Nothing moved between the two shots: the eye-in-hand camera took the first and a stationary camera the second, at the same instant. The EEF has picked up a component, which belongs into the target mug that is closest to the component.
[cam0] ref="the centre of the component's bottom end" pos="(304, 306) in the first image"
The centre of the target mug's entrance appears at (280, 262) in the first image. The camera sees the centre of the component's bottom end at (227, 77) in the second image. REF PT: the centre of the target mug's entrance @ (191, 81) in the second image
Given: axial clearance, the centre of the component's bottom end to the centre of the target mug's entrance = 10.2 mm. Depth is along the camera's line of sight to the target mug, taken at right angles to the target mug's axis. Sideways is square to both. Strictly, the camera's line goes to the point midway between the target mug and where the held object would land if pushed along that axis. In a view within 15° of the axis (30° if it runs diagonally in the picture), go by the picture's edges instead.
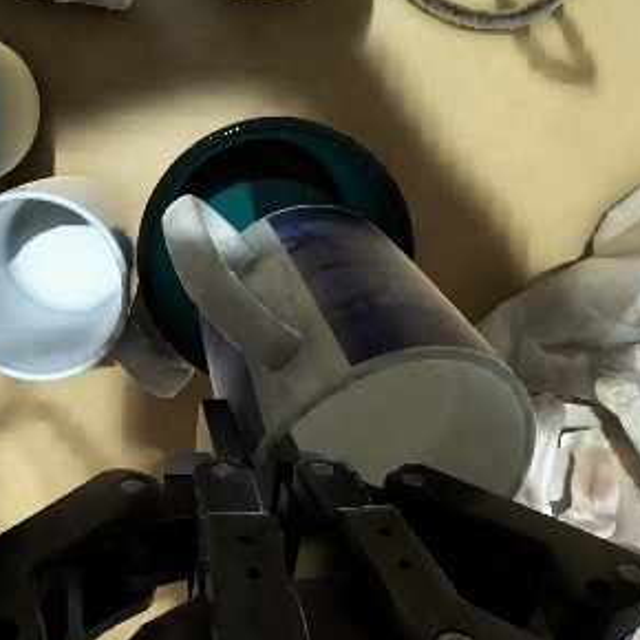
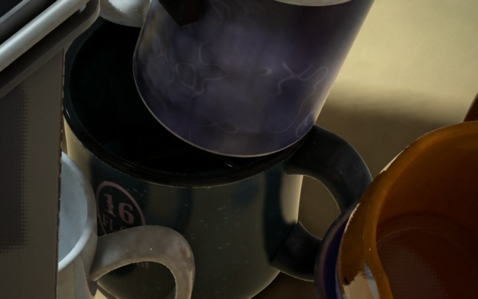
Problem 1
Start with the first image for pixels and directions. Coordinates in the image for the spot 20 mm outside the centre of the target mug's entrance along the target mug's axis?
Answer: (287, 276)

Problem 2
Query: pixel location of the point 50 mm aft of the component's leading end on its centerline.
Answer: (347, 387)

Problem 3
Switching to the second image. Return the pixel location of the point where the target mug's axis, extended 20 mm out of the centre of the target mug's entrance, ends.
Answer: (193, 45)

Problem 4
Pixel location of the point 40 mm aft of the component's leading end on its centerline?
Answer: (253, 11)

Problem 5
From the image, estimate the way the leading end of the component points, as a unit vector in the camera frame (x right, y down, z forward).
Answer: [-0.24, 0.57, 0.78]

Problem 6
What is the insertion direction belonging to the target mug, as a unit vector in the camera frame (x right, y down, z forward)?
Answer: [-0.05, 0.66, 0.75]

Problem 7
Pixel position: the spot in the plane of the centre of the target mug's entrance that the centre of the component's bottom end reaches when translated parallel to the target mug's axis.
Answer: (226, 95)

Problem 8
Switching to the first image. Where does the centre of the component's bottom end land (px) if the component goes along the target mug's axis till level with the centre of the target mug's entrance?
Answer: (300, 298)

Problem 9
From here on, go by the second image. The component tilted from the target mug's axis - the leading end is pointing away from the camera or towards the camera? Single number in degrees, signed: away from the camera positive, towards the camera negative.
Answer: 5.1

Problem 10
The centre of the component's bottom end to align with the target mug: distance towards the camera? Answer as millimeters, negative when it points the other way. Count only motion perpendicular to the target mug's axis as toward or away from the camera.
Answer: -6.6

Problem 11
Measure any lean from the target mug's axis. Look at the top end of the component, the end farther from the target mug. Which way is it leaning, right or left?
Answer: Right

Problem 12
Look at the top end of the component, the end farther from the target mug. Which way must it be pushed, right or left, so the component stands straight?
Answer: Left

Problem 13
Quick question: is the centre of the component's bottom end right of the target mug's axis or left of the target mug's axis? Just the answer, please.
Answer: Right

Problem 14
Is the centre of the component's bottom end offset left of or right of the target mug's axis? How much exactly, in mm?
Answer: Right, 13.9 mm

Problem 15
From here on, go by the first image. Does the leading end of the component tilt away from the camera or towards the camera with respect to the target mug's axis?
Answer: Towards

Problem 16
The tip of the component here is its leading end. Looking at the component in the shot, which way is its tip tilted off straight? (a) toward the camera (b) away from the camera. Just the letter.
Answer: a
